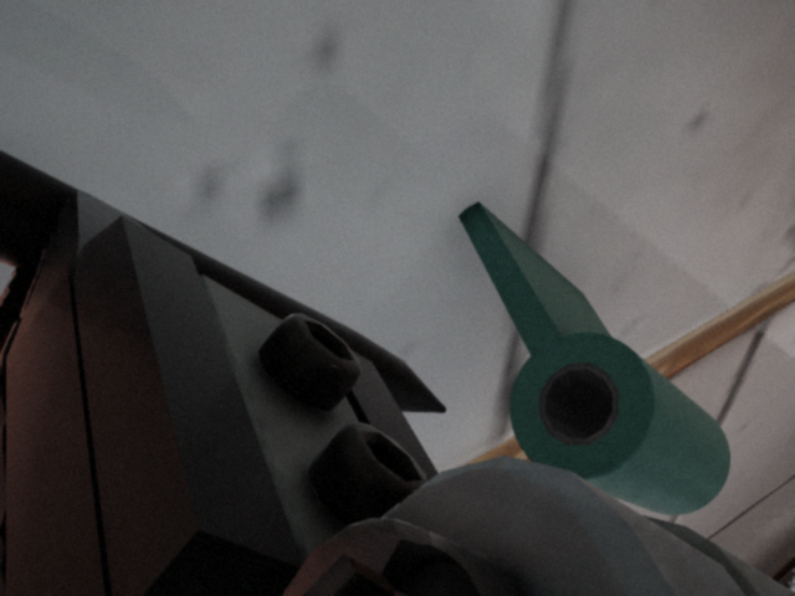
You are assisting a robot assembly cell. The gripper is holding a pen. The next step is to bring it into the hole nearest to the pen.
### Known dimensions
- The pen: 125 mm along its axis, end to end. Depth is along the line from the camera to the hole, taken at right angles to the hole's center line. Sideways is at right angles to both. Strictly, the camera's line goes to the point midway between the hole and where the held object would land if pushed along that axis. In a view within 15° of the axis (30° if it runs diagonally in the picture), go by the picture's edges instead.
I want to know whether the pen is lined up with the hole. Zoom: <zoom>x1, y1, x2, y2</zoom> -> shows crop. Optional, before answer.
<zoom>360, 296, 660, 596</zoom>
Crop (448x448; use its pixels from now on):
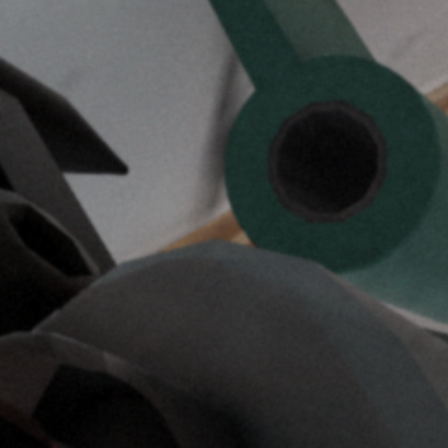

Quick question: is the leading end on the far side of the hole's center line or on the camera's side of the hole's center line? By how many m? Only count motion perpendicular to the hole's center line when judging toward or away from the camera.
far side, 0.006 m

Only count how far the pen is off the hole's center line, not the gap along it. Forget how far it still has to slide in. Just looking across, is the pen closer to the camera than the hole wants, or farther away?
farther away

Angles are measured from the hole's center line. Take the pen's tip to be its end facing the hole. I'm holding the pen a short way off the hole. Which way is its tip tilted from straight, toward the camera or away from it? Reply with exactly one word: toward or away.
toward

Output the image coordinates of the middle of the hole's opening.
[326, 161]

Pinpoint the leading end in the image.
[124, 170]

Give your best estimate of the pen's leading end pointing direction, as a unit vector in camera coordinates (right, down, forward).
[0.60, 0.35, 0.72]

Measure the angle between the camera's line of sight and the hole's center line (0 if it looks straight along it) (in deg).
22 deg

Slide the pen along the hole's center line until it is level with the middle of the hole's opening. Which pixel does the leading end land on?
[242, 218]

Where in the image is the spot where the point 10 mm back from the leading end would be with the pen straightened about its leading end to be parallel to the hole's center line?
[74, 149]
